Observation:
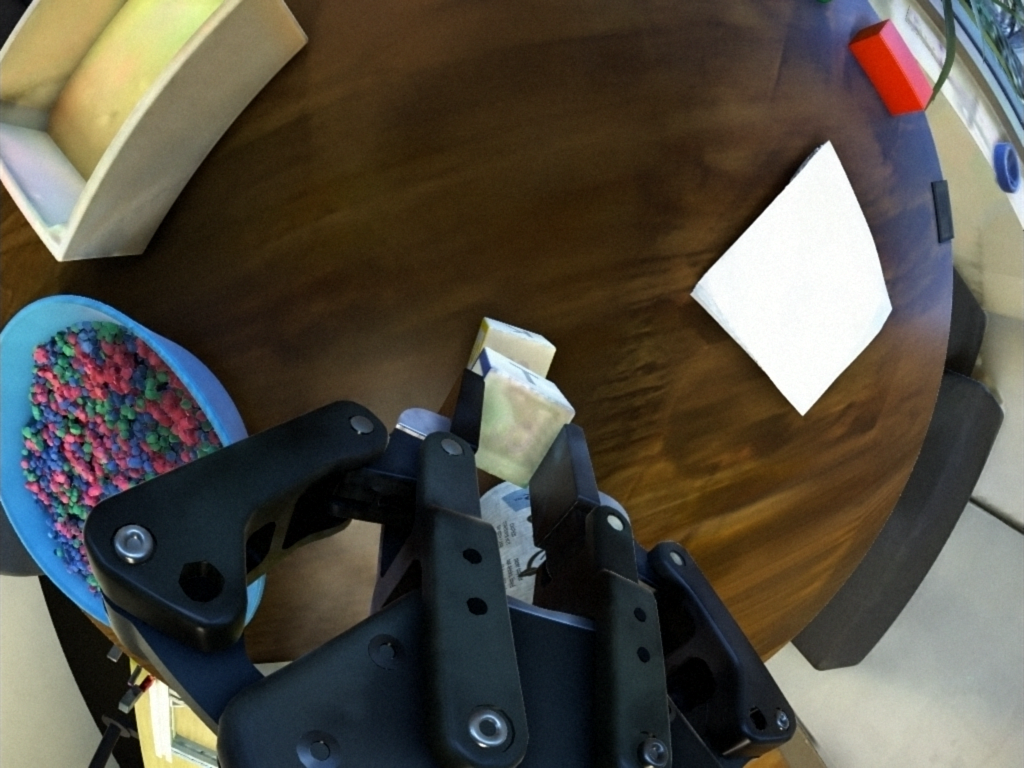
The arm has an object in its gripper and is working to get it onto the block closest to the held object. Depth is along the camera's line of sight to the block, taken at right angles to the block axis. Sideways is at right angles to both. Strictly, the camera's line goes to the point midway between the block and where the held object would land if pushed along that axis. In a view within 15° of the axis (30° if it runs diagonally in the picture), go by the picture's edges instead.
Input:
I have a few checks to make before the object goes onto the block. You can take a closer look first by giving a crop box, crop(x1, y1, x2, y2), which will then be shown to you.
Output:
crop(380, 260, 610, 490)
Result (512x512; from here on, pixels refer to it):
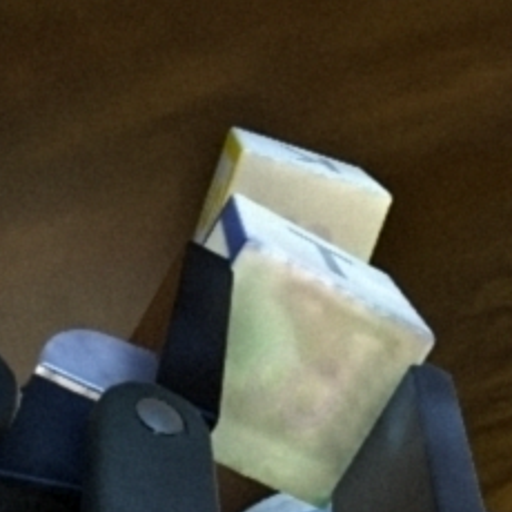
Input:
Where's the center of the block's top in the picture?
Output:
(293, 246)
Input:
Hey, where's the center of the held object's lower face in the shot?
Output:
(266, 312)
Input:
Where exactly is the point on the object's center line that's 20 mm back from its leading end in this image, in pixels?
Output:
(280, 354)
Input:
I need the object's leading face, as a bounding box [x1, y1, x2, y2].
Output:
[140, 188, 390, 425]
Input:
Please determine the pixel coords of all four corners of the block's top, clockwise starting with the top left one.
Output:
(242, 145), (395, 195), (340, 342), (190, 298)
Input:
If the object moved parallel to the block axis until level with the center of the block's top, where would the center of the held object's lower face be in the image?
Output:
(252, 275)
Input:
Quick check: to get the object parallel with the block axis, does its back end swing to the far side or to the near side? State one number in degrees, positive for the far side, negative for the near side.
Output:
0.4
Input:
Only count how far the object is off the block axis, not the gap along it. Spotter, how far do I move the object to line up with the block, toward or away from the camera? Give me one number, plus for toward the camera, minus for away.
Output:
+1.6 mm
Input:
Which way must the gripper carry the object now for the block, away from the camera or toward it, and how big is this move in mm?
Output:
Toward the camera, 1.6 mm.
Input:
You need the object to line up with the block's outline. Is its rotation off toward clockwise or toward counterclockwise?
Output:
It's off toward clockwise.
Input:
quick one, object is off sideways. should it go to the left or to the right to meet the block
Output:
to the right
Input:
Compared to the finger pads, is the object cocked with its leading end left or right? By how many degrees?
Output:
0.2° left
